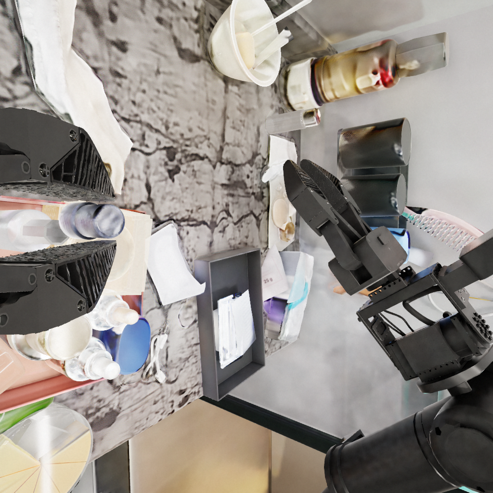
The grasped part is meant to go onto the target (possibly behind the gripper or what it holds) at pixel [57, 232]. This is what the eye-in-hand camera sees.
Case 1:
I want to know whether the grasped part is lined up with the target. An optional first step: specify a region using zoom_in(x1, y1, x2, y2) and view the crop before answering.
zoom_in(30, 160, 140, 270)
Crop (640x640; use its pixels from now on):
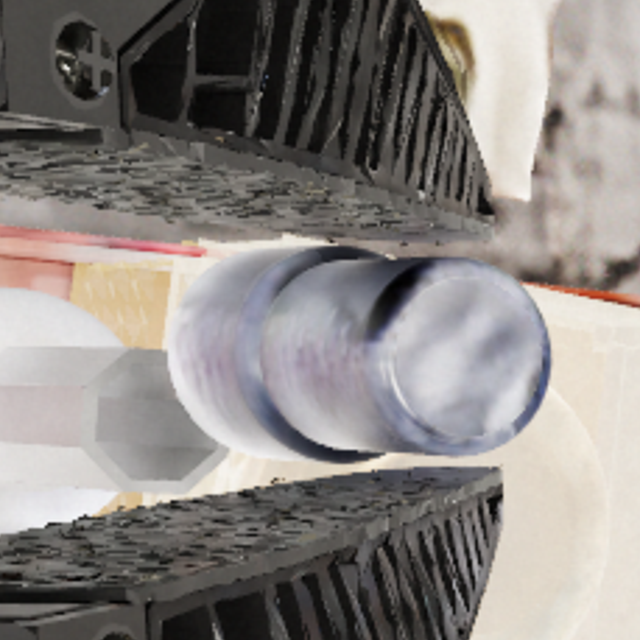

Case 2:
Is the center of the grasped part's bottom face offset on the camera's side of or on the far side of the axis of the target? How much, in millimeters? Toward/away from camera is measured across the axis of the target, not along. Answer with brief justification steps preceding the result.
Leading end at (277, 353), target at (159, 421)
Gap along the axis ≈ 21.7 mm
Pushed straight on, it lands at (173, 353)
Its miss has a component of 14.5 px away from the camera
Scale that way ≈ 9.79 px/mm
Offset = 14.5 / 9.79 = 1.5 mm
=> far side, 1.5 mm

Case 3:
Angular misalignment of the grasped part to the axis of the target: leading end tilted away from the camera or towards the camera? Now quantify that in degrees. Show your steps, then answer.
If it were straight, the grasped part would be seen about 27° from end-on
It's seen about 26° from end-on
Its tail end leans 27 - 26 = 1° towards the camera, so its leading end points away from the camera
=> away, 1°

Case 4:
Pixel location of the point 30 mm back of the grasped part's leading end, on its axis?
(439, 356)

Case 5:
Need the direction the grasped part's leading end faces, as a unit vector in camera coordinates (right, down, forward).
[-0.79, -0.05, 0.61]

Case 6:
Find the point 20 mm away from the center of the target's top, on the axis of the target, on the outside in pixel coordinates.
(253, 426)

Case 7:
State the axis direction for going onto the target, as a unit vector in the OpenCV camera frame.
[-0.80, -0.05, 0.60]

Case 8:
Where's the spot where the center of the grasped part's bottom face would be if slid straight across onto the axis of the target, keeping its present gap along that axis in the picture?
(262, 426)
